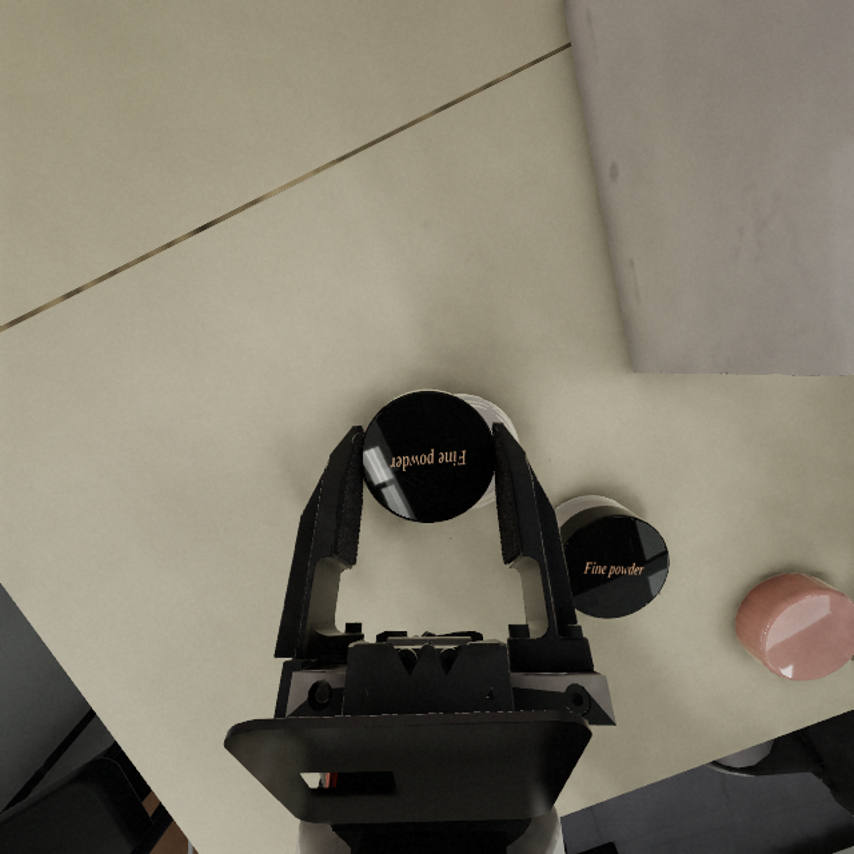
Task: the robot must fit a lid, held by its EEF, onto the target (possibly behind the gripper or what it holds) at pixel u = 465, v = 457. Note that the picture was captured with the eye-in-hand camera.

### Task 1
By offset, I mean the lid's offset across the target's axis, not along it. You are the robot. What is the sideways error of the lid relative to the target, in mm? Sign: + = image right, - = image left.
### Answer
-16.7 mm
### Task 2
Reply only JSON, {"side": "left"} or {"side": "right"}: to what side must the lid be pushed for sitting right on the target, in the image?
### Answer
{"side": "right"}
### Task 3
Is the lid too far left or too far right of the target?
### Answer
left
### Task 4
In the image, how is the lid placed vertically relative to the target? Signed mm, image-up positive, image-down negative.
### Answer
+3.8 mm
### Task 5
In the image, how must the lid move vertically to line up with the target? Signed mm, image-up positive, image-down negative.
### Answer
-3.8 mm
